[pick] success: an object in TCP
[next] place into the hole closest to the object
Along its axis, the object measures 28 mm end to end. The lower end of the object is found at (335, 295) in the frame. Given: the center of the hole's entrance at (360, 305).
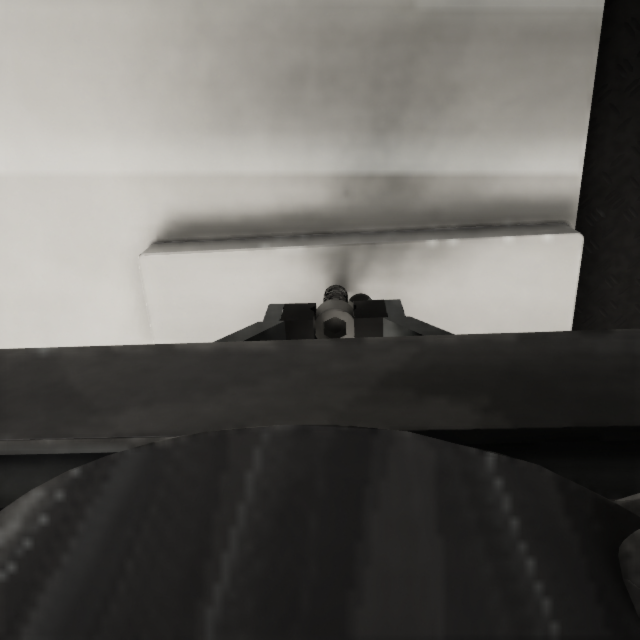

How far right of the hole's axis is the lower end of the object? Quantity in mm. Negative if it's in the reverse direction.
-8
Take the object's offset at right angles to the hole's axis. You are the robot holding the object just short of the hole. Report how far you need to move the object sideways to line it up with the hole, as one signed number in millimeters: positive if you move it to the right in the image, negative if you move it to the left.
+8 mm
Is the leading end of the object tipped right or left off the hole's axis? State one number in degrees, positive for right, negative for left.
1
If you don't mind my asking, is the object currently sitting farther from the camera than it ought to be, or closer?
closer
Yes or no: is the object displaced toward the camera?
Yes
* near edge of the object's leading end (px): (334, 284)
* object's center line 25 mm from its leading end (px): (335, 324)
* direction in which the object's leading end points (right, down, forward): [0.04, -0.39, 0.92]
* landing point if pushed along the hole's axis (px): (335, 293)
